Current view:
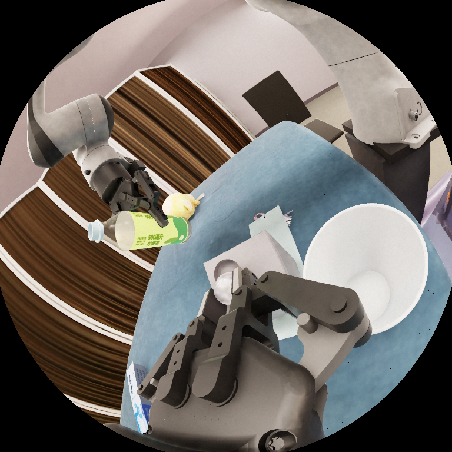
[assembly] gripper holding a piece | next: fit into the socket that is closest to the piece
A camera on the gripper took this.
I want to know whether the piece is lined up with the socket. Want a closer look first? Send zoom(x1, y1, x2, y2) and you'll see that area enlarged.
zoom(180, 240, 280, 340)
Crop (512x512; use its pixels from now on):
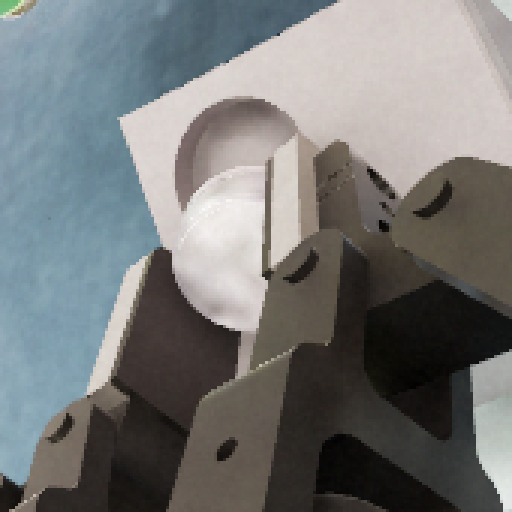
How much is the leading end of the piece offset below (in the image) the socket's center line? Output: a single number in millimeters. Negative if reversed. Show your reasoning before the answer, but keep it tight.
Leading end at (259, 236), socket at (240, 174)
Gap along the axis ≈ 10.1 mm
Pushed straight in, it lands at (284, 231)
Its miss has a component of 61.5 px toward the bottom of the picture
Scale that way ≈ 5.18 px/mm
Offset = 61.5 / 5.18 = 11.9 mm
=> 11.9
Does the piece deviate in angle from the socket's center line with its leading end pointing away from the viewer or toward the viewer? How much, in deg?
Away, 17°
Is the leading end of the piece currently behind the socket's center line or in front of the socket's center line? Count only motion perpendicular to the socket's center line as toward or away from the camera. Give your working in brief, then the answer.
Leading end at (259, 236), socket at (240, 174)
Gap along the axis ≈ 10.1 mm
Pushed straight in, it lands at (284, 231)
Its miss has a component of 37.7 px toward the viewer
Scale that way ≈ 4.72 px/mm
Offset = 37.7 / 4.72 = 8.0 mm
=> In front
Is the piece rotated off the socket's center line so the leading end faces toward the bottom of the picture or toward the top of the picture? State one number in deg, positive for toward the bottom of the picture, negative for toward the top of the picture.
-24
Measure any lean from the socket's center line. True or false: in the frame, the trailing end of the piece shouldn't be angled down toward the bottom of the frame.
True
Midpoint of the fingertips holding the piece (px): (252, 257)
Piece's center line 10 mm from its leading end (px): (253, 263)
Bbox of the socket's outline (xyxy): [173, 96, 312, 251]
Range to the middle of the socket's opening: 16.1 cm
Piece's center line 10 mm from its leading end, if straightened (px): (232, 241)
